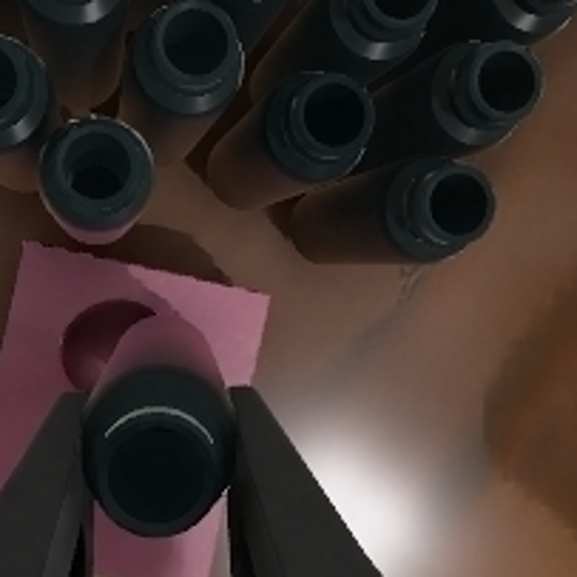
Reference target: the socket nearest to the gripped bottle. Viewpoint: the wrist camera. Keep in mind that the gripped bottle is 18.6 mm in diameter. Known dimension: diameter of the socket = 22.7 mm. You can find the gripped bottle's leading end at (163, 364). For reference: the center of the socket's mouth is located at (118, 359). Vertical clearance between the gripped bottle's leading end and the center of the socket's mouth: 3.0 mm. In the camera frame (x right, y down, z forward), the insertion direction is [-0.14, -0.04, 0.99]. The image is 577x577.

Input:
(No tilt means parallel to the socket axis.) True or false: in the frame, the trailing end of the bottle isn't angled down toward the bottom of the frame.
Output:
False
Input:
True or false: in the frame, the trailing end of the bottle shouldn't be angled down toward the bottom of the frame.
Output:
True
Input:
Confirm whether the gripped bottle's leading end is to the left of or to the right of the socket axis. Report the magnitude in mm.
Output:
8.3 mm right
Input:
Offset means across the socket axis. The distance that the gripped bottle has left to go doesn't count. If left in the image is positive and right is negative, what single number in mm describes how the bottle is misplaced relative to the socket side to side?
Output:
-8.3 mm
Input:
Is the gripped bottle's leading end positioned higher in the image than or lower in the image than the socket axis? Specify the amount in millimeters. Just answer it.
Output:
0.7 mm lower
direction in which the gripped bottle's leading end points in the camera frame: [-0.04, -0.07, 1.00]
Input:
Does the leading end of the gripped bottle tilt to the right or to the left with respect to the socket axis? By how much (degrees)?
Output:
6° right
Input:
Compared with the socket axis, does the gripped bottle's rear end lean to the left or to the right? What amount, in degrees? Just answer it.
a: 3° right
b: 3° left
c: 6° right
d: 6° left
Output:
d
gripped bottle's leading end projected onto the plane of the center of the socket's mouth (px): (162, 362)
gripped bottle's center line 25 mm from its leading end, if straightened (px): (179, 387)
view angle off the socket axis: 8°
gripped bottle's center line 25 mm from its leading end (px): (161, 392)
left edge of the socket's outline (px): (56, 360)
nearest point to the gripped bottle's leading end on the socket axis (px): (119, 361)
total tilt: 6°
